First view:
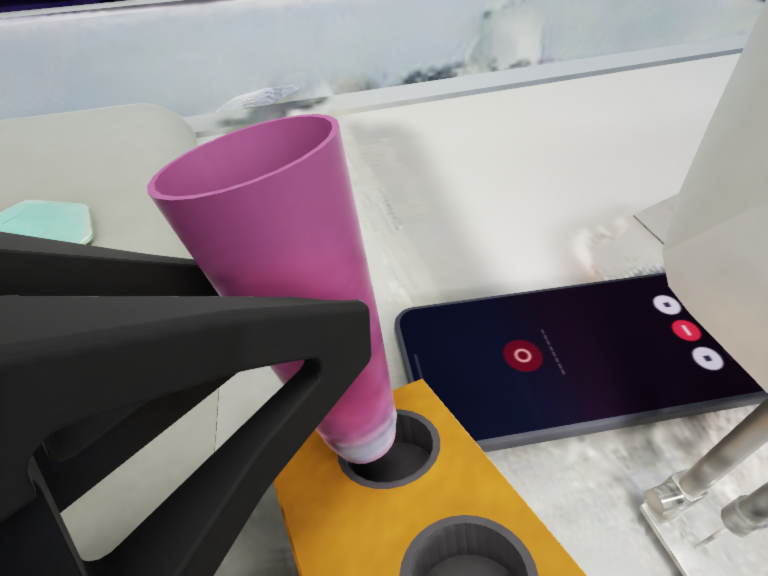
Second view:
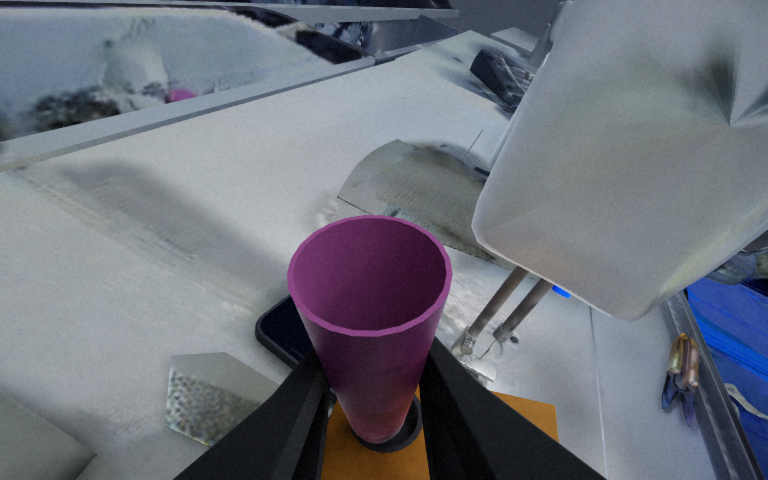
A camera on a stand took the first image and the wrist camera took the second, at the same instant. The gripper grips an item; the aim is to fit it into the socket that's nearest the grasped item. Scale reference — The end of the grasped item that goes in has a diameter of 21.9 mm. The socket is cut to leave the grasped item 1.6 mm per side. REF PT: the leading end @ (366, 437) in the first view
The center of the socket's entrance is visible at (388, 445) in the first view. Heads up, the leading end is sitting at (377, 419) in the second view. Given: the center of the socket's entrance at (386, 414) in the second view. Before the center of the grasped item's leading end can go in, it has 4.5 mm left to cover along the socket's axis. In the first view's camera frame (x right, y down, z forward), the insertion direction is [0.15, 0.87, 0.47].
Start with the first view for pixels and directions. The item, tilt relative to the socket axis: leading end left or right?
right

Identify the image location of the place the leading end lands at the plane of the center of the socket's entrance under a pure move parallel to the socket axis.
(368, 448)

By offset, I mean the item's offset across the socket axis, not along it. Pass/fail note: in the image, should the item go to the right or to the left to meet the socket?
To the right

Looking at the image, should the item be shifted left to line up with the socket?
No

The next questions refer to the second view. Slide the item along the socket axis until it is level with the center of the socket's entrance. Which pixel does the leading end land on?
(377, 425)

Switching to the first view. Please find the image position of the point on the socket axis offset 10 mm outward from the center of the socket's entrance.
(383, 419)

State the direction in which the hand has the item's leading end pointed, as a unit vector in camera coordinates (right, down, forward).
[0.24, 0.79, 0.56]

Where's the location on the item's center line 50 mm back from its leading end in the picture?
(306, 299)

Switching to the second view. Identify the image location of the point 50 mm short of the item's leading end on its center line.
(374, 349)

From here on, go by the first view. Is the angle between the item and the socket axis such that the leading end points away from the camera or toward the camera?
away

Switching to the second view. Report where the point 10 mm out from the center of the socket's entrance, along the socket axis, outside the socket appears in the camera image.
(385, 399)

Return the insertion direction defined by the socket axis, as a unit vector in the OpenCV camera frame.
[0.03, 0.83, 0.55]
